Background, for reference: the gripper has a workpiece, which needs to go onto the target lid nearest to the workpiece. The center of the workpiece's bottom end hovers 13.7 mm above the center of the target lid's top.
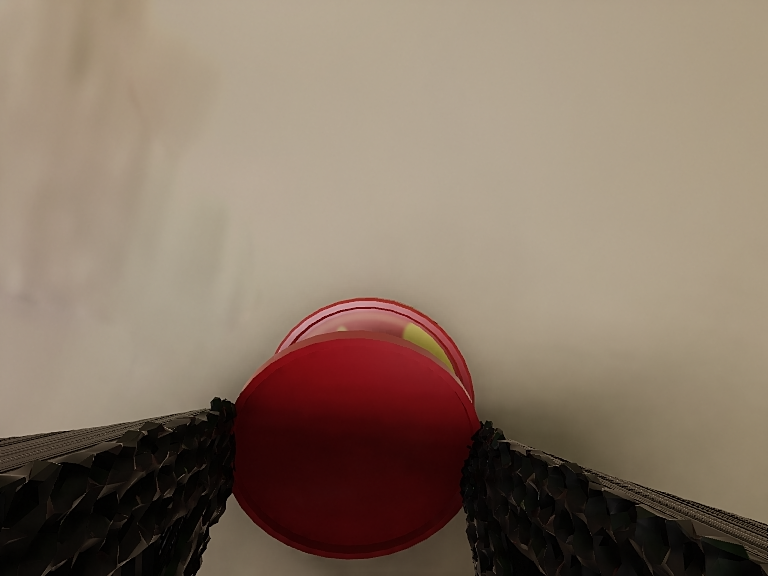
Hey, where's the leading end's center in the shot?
[354, 443]
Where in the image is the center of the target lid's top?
[367, 405]
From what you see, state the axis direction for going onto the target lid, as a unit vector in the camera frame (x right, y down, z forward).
[0.06, -0.03, 1.00]
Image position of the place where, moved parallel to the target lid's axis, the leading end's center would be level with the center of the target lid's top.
[362, 421]
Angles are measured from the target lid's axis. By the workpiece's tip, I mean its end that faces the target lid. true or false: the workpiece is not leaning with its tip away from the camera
true
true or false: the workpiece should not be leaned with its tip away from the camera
false
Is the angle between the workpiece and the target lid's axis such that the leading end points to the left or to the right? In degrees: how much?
left, 10 deg
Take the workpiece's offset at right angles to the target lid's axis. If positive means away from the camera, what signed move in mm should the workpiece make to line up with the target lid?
-4.0 mm
